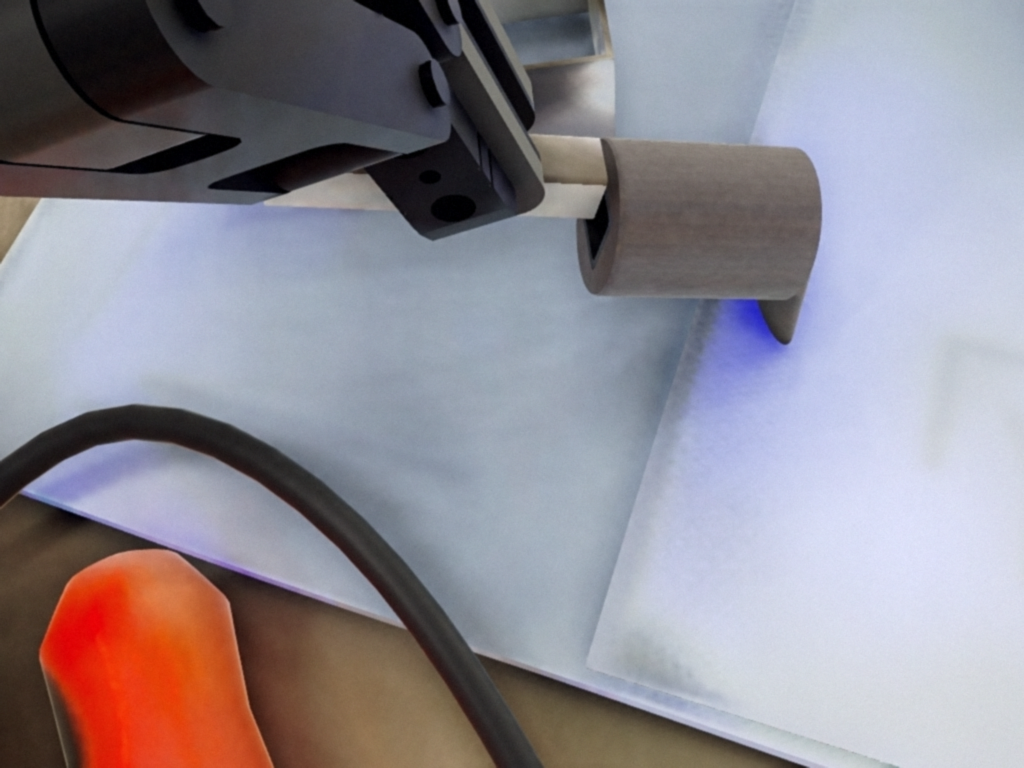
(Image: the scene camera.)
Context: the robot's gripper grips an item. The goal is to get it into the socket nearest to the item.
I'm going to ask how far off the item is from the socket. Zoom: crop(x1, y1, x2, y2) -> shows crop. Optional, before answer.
crop(450, 60, 770, 380)
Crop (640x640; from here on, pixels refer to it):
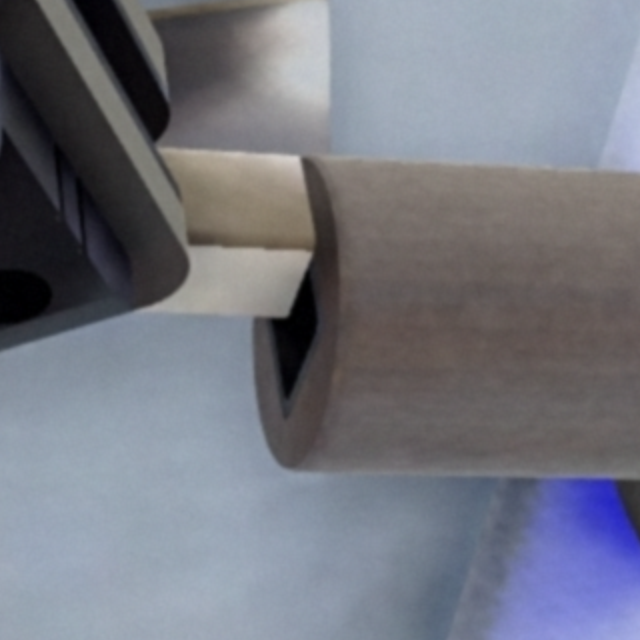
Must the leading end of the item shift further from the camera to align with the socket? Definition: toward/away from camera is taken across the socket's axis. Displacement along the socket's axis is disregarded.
yes
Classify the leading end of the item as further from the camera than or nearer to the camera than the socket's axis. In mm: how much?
5.7 mm nearer
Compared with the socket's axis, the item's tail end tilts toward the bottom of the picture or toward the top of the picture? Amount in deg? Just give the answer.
0 degrees
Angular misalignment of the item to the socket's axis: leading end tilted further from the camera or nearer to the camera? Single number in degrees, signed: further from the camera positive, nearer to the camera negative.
1
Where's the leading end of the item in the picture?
(291, 237)
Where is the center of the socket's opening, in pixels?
(293, 314)
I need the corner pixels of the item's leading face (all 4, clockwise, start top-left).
(298, 151), (316, 243), (285, 322), (269, 232)
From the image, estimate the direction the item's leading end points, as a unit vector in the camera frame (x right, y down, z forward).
[0.98, 0.01, 0.22]
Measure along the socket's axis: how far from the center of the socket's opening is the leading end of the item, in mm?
2.1 mm
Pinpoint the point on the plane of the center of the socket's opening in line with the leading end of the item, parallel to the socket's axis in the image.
(315, 238)
